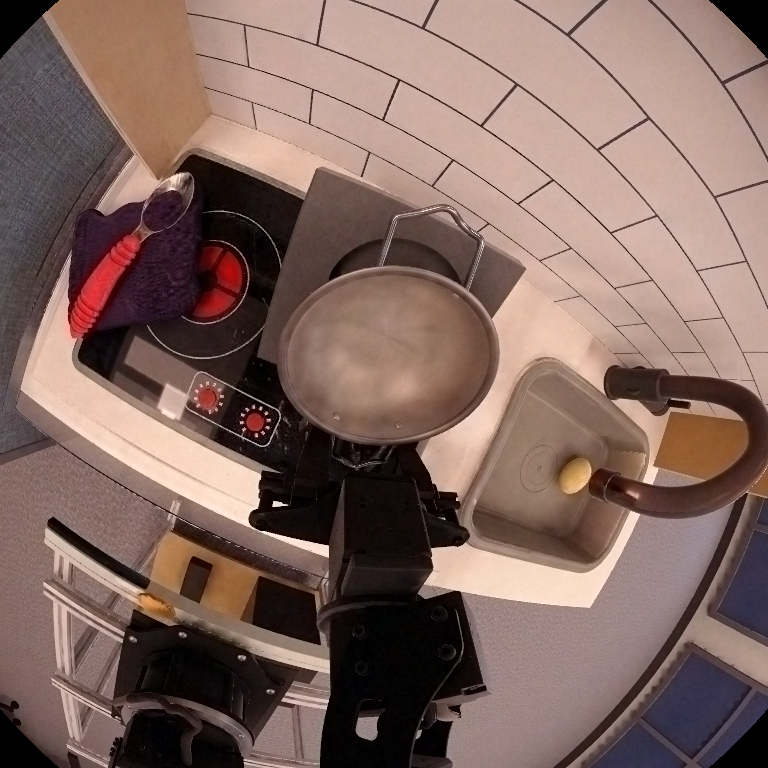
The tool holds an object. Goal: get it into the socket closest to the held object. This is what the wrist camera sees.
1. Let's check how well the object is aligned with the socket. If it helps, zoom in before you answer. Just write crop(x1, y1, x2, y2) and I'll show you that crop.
crop(230, 180, 530, 480)
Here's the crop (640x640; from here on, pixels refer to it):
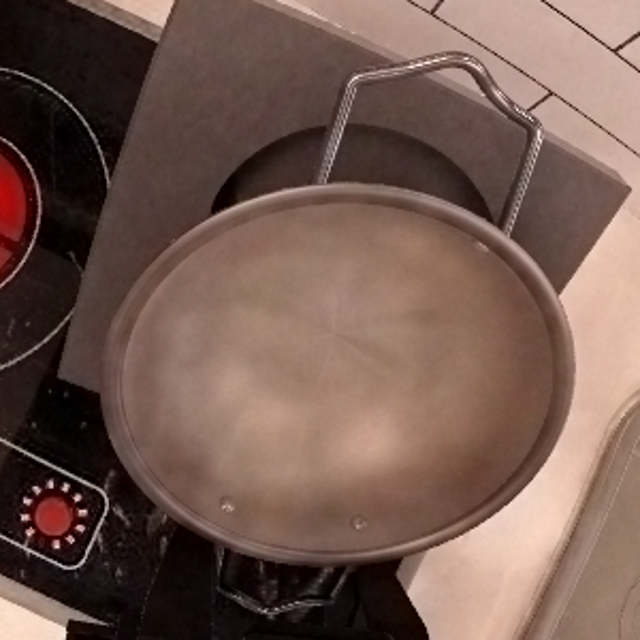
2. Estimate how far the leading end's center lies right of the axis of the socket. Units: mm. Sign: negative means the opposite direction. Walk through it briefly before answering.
Leading end at (334, 331), socket at (349, 268)
Gap along the axis ≈ 20.0 mm
Pushed straight in, it lands at (337, 291)
Its miss has a component of 10.8 px left
Scale that way ≈ 3.89 px/mm
Offset = 10.8 / 3.89 = 2.8 mm
=> -2.8
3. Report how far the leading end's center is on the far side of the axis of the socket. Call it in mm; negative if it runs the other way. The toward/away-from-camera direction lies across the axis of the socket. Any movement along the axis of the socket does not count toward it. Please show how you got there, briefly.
Leading end at (334, 331), socket at (349, 268)
Gap along the axis ≈ 20.0 mm
Pushed straight in, it lands at (337, 291)
Its miss has a component of 22.9 px away from the camera
Scale that way ≈ 3.41 px/mm
Offset = 22.9 / 3.41 = 6.7 mm
=> 6.7
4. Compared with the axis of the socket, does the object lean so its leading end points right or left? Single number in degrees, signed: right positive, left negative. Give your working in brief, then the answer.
Leading end at (334, 331)
30 mm back along its center line: (340, 410)
If it were straight, that would be at (328, 409)
The difference has a component of 12.6 px right
At about 4.88 px/mm, that's 12.6 / 4.88 = 2.6 mm
Its back end leans asin(2.6 / 30) = 5° that way, so its leading end points left
=> -5
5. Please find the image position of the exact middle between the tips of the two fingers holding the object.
(275, 560)
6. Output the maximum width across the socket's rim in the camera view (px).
300
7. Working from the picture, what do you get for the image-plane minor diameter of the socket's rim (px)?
264
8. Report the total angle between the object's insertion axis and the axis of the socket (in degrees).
5
